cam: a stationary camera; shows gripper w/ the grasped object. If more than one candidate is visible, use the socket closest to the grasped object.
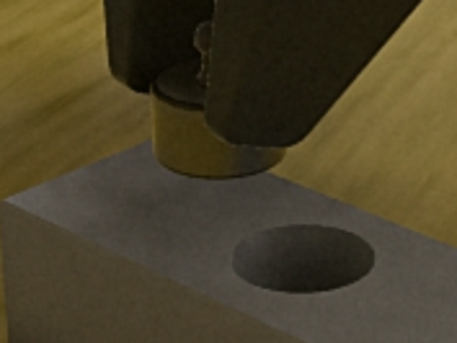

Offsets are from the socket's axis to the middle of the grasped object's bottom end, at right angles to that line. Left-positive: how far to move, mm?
-8.6 mm

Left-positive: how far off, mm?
8.6 mm

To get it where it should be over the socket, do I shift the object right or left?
right

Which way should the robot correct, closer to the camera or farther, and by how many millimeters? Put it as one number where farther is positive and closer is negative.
-9.5 mm

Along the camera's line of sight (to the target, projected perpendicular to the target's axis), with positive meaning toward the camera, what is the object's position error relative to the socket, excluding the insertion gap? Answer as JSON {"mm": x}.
{"mm": -9.5}

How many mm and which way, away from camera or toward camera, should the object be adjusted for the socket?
9.5 mm toward the camera.
